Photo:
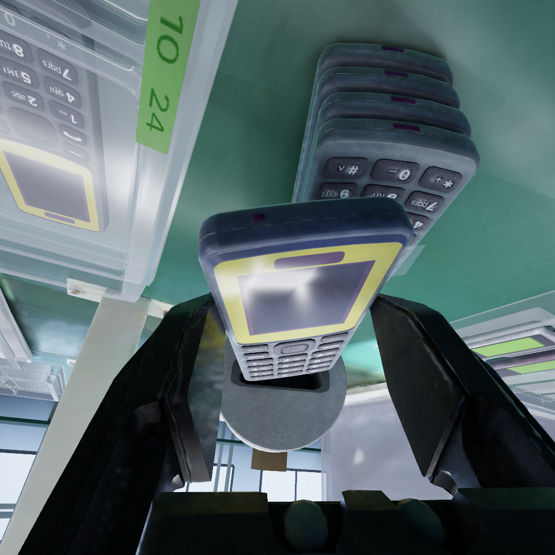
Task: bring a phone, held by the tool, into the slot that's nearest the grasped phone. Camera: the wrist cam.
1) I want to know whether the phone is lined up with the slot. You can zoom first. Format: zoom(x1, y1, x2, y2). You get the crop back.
zoom(220, 160, 460, 400)
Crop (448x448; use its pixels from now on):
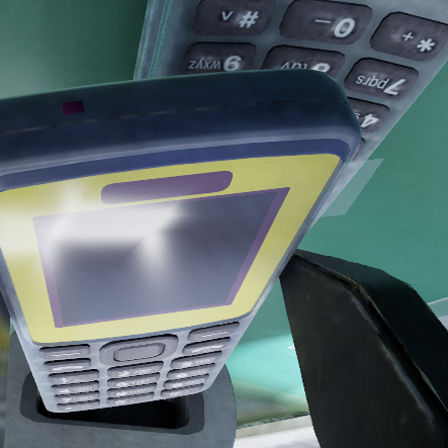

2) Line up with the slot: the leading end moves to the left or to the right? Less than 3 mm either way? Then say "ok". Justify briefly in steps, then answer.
Leading end at [125, 387], slot at [113, 400]
Gap along the axis ≈ 17.1 mm
Pushed straight in, it lands at [119, 400]
Its miss has a component of 5.9 px to the right
Scale that way ≈ 3.08 px/mm
Offset = 5.9 / 3.08 = 1.9 mm
=> ok

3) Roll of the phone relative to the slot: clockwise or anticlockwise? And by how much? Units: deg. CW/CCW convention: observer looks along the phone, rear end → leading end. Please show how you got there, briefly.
Across its leading end, its midline runs from [65, 396] to [185, 379]
Matched to the slot, that would run from [65, 383] to [186, 391]
So it's rolled about 12° anticlockwise
=> 12 degrees anticlockwise

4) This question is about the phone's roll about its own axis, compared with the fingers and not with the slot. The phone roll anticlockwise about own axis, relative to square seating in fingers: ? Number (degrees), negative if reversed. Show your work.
Across its leading end, its midline runs from [65, 396] to [185, 379]
Square in the fingers, that would run from [65, 388] to [186, 387]
So it's rolled about 8° anticlockwise
=> 8

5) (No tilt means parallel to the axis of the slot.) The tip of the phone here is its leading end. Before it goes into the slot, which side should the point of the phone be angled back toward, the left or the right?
It should be angled back toward the left.

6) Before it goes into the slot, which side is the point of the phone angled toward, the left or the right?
It's angled toward the right.

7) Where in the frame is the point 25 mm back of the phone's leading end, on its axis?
[129, 362]

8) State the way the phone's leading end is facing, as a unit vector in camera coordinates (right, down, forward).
[-0.01, 0.51, 0.86]

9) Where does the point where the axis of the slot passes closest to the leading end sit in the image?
[119, 387]

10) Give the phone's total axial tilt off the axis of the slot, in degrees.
5
